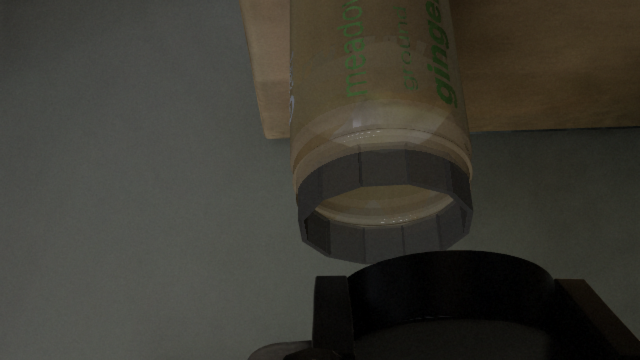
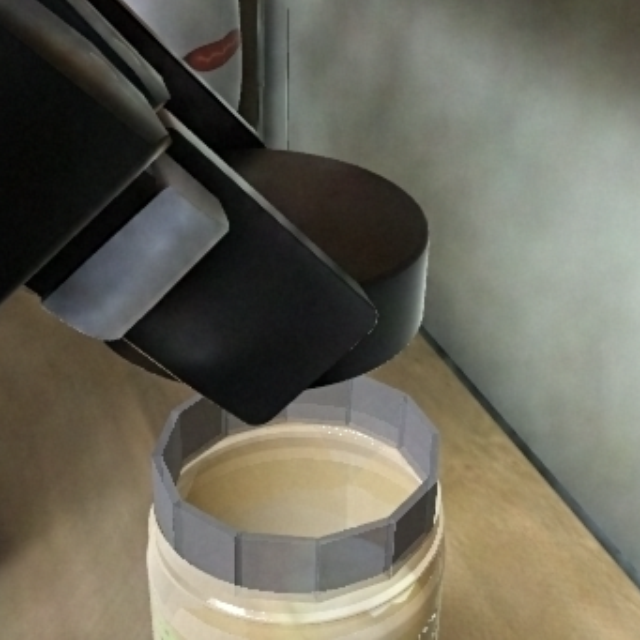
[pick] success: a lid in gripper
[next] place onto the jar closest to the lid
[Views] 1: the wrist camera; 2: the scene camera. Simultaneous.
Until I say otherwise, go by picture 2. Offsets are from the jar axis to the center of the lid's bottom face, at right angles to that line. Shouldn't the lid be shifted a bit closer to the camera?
Yes
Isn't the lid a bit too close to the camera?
No
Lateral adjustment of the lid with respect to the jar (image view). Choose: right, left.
Right
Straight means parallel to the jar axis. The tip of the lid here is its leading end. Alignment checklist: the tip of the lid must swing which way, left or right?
right
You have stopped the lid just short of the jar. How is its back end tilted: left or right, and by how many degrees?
Right, 1.7°
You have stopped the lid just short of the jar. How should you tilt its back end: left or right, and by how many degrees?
Left, 1.7°
